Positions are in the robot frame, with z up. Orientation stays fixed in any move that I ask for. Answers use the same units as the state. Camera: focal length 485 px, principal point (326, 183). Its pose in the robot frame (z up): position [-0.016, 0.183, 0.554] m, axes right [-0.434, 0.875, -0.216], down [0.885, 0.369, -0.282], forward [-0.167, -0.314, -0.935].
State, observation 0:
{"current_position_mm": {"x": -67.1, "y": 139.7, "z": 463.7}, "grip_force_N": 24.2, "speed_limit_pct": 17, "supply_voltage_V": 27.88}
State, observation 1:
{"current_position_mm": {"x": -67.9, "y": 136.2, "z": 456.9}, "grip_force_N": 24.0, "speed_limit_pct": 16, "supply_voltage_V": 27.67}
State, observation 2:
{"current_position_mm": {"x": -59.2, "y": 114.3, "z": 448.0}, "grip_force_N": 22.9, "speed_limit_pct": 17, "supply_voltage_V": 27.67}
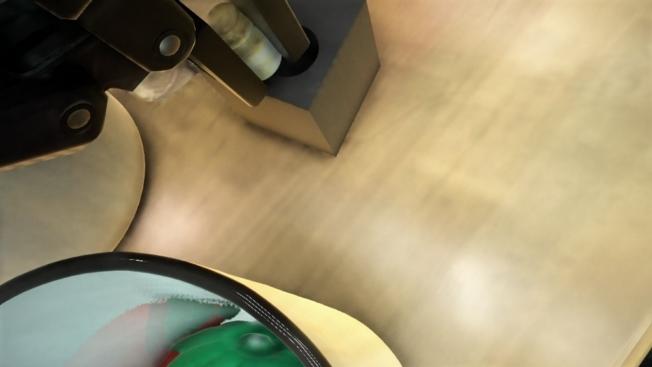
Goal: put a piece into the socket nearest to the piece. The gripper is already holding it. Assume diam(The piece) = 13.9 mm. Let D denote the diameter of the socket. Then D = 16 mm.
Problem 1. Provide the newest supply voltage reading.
27.67 V
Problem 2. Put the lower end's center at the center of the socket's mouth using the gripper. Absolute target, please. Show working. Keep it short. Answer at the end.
Now at {"x": -59.2, "y": 114.3, "z": 448.0}
Move by {"x": -6.1, "y": 5.9, "z": -1.6}
x: -59.2 - 6.1 = -65.3
y: 114.3 + 5.9 = 120.2
z: 448.0 - 1.6 = 446.4
Final answer: {"x": -65.3, "y": 120.2, "z": 446.4}
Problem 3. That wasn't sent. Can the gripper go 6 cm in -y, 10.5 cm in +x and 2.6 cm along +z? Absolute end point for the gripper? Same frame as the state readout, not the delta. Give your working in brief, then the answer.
Now at {"x": -59.2, "y": 114.3, "z": 448.0}
Move by {"x": 105.0, "y": -60.0, "z": 26.0}
x: -59.2 + 105.0 = 45.8
y: 114.3 - 60.0 = 54.3
z: 448.0 + 26.0 = 474.0
Final answer: {"x": 45.8, "y": 54.3, "z": 474.0}
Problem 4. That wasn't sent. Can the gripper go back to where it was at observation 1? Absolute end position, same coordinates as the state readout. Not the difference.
{"x": -67.9, "y": 136.2, "z": 456.9}
